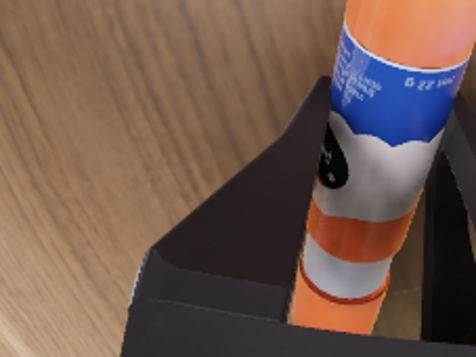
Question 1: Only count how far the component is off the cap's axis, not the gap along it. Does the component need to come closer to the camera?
No.
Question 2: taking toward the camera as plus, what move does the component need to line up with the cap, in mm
-4 mm
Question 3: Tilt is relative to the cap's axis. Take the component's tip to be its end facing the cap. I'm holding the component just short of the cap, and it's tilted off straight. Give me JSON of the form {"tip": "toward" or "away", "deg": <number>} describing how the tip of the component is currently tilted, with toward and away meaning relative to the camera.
{"tip": "away", "deg": 5}
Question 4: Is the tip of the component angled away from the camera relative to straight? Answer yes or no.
yes
